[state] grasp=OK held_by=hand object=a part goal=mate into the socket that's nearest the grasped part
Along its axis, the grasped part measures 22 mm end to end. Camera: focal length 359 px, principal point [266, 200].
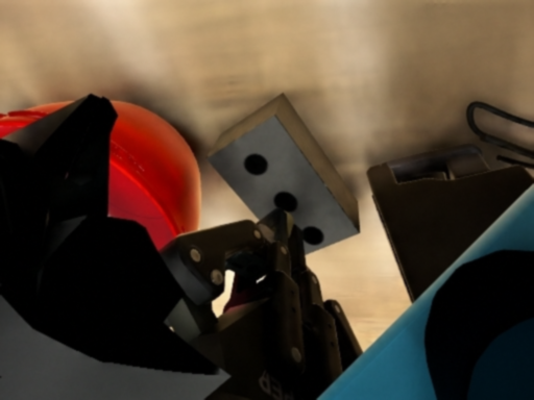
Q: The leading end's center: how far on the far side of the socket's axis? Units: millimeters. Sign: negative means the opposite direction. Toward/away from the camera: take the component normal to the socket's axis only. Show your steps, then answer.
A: Leading end at [284, 217], socket at [285, 202]
Gap along the axis ≈ 6.2 mm
Pushed straight in, it lands at [285, 211]
Its miss has a component of 9.2 px away from the camera
Scale that way ≈ 1.3 px/mm
Offset = 9.2 / 1.3 = 7.1 mm
So: 7.1

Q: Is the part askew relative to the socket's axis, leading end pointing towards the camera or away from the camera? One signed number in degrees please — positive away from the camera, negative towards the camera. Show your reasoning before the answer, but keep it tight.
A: If it were straight, the part would be seen about 39° from end-on
It's seen about 46° from end-on
Its back end leans 46 - 39 = 7° away from the camera, so its leading end points towards the camera
So: -7

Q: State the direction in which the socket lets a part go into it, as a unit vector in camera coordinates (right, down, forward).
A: [0.16, -0.57, 0.80]

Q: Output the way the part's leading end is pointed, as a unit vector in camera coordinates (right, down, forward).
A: [0.27, -0.65, 0.71]

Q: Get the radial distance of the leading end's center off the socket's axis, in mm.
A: 7.2
